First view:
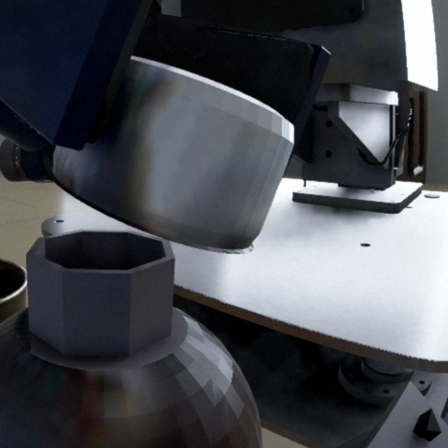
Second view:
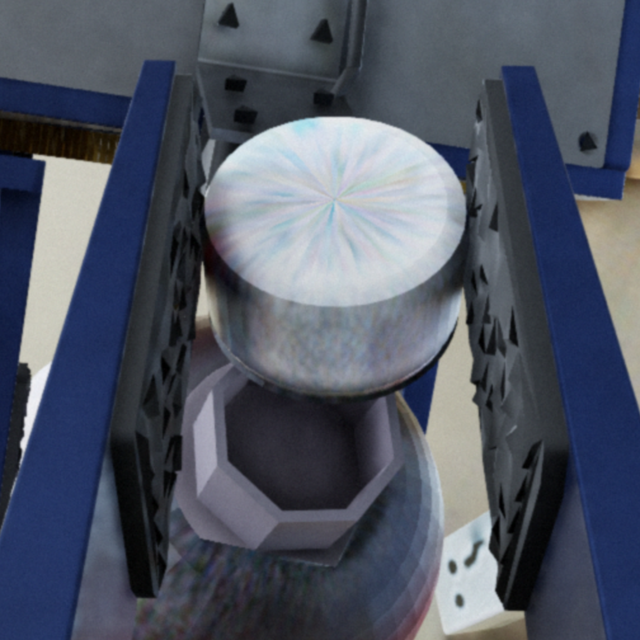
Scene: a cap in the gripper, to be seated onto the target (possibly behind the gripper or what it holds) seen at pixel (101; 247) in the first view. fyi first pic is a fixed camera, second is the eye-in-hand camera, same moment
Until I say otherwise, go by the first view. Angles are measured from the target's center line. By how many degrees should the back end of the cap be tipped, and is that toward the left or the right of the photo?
20°, toward the left.
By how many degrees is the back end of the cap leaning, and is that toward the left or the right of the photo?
20°, toward the right.
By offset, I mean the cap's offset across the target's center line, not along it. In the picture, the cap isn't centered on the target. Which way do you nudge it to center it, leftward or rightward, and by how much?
Leftward, 8 mm
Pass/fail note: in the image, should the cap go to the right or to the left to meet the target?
To the left
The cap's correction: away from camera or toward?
Away from the camera.
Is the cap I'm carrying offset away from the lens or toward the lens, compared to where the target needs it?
It's offset toward the lens.
